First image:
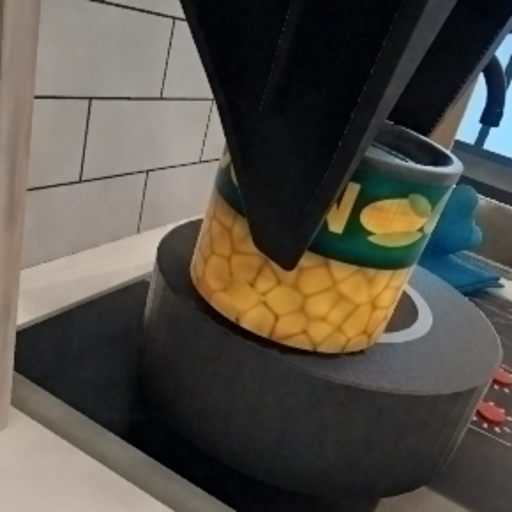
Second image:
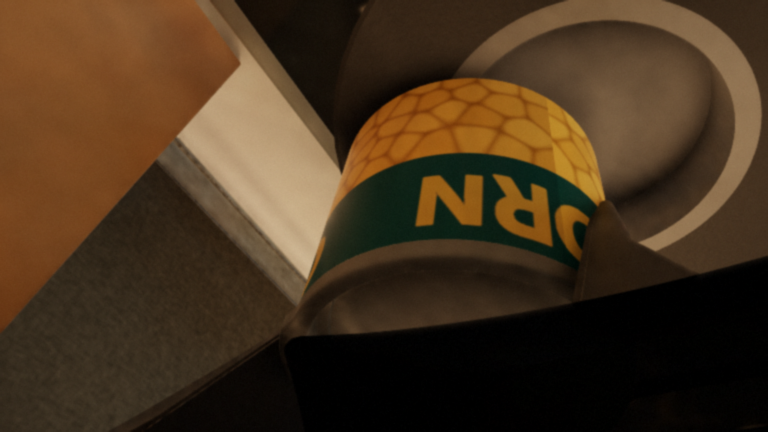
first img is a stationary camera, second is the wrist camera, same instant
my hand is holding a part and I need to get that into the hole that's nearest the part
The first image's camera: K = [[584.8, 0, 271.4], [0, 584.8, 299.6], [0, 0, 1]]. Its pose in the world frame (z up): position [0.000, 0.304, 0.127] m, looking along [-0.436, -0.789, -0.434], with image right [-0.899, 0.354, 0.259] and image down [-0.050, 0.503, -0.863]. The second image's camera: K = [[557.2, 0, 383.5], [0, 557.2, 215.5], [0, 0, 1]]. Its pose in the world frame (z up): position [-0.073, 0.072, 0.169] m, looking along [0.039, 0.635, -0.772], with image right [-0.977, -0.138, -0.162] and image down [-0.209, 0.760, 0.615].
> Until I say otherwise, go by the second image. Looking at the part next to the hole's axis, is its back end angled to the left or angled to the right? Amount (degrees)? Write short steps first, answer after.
Leading end at [467, 190]
30 mm back along its center line: [463, 274]
If it were straight, that would be at [460, 269]
The difference has a component of 1.4 px to the right
At about 4.53 px/mm, that's 1.4 / 4.53 = 0.3 mm
Its back end leans asin(0.3 / 30) = 1° that way, so its leading end points to the left
Answer: 1 degree right
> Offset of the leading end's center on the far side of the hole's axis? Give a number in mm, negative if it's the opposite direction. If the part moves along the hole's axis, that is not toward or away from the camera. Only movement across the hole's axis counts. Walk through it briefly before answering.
The second image: leading end at [467, 190], hole at [583, 154]
The first image: leading end at [288, 292], hole at [331, 283]
Let g be the gap along the axis, d the offset away from the second image's camera, and s the offset to the right in the second image
s ≈ -29.2 mm
In the second image it looks 2.6 mm out along the axis: 0.54 g + 0.83 d + 0.15 s = 2.6
In the first image it looks -7.1 mm out along the axis: 0.92 g - 0.23 d + 0.31 s = -7.1
Solving: g = 3.6 mm, d = 6.0 mm
Answer: 6.0
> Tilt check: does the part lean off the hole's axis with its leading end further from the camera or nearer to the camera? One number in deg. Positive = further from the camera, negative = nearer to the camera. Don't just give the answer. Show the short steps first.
If it were straight, the part would be seen about 36° from end-on
It's seen about 38° from end-on
Its back end leans 38 - 36 = 2° further from the camera, so its leading end points nearer to the camera
Answer: -2
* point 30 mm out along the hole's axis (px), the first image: [358, 207]
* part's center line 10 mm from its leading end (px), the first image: [298, 265]
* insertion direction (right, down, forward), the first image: [-0.26, 0.86, 0.43]
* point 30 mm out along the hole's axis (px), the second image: [600, 231]
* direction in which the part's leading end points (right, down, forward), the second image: [0.14, -0.65, 0.74]
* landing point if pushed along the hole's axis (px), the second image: [467, 183]
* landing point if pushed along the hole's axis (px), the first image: [285, 301]
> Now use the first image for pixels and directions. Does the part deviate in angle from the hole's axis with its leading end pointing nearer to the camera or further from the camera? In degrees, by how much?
1 degree further
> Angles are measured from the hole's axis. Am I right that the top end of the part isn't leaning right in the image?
No
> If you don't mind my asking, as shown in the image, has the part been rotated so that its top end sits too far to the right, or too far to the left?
Its top end sits 3° too far to the right.
